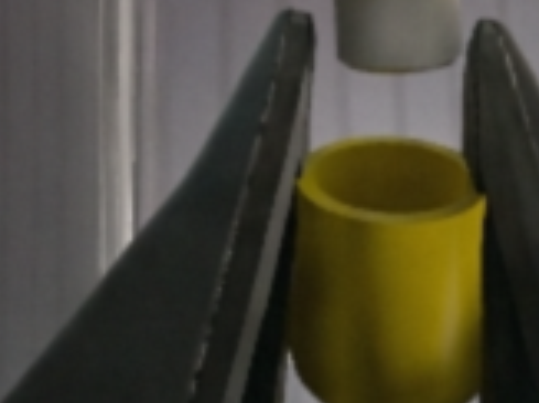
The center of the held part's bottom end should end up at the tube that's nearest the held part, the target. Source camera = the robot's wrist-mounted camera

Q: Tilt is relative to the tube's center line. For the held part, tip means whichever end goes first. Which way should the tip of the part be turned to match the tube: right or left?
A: Left
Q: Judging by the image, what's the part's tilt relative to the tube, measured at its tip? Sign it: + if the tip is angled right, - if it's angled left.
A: 4°
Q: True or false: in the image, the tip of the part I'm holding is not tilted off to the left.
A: True
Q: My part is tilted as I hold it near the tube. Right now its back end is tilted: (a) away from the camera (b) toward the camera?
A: a
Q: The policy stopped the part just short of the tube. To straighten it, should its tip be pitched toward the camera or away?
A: Its tip should be pitched away from the camera.
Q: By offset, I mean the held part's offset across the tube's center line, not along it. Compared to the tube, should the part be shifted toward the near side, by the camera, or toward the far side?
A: Toward the far side, 12.5 mm.
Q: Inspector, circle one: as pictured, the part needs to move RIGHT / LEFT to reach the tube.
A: Right
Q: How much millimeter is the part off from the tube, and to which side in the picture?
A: 2.2 mm to the left
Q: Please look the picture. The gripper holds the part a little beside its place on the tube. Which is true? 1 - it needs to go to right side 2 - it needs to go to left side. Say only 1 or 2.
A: 1
